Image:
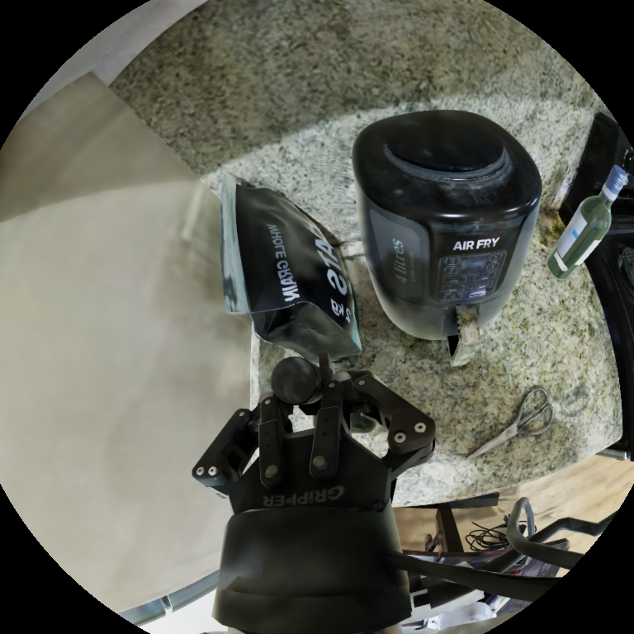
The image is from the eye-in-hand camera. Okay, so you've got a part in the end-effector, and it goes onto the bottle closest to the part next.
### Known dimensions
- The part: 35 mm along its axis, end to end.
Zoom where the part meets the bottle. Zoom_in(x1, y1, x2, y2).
zoom_in(240, 340, 350, 450)
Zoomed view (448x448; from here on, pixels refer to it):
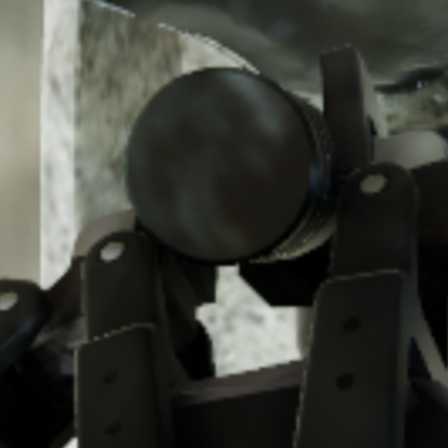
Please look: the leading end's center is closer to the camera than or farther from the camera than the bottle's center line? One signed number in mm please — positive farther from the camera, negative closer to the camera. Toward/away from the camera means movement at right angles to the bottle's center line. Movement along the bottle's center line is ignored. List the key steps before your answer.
Leading end at (272,176), bottle at (291,248)
Gap along the axis ≈ 15.8 mm
Pushed straight on, it lands at (304,183)
Its miss has a component of 3.5 px closer to the camera
Scale that way ≈ 4.7 px/mm
Offset = 3.5 / 4.7 = 0.7 mm
=> -0.7
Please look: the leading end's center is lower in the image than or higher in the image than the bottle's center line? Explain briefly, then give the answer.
Leading end at (272,176), bottle at (291,248)
Gap along the axis ≈ 15.8 mm
Pushed straight on, it lands at (304,183)
Its miss has a component of 65.9 px up in the image
Scale that way ≈ 5.01 px/mm
Offset = 65.9 / 5.01 = 13.2 mm
=> Higher
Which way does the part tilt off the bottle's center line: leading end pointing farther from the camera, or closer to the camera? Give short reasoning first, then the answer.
If it were straight, the part would be seen about 24° from end-on
It's seen about 14° from end-on
Its rear end leans 24 - 14 = 10° closer to the camera, so its leading end points farther from the camera
=> Farther
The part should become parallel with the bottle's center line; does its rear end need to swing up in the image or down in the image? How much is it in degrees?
1° up
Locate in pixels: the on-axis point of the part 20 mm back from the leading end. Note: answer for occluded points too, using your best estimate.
(243,170)
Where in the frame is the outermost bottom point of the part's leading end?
(260,258)
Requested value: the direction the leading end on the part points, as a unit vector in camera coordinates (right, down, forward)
[0.19, 0.31, 0.93]
